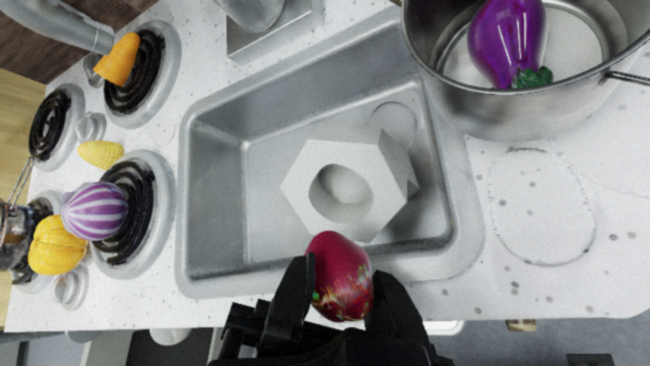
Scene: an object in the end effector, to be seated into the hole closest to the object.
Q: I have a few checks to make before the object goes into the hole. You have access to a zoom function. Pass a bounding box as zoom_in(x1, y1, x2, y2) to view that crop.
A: zoom_in(230, 106, 490, 366)
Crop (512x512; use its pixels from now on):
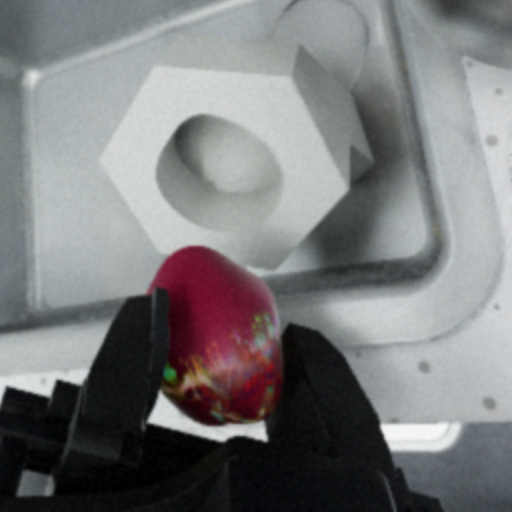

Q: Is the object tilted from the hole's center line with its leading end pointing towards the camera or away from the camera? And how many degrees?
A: 15° away

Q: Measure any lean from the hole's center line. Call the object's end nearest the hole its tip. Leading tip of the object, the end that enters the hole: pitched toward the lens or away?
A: Away

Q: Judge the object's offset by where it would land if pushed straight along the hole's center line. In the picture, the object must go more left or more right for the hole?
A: More left

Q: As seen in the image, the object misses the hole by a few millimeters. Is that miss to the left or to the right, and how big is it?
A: To the right, 9.7 mm

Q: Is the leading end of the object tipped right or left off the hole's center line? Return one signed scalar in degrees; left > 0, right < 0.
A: 12

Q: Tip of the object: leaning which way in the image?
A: Left

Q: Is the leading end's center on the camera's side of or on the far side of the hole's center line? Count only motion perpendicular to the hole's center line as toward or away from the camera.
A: far side

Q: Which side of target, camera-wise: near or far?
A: Far.

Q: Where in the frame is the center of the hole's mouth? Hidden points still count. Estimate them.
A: (218, 175)

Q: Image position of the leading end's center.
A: (207, 308)

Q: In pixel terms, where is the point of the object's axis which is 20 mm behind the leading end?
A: (212, 348)

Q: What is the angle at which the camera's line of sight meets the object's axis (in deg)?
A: 32

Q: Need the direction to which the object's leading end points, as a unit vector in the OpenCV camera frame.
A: [-0.04, -0.31, 0.95]

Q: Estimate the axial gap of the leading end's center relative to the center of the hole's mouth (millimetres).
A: 34.8

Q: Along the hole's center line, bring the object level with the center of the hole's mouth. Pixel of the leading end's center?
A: (227, 240)
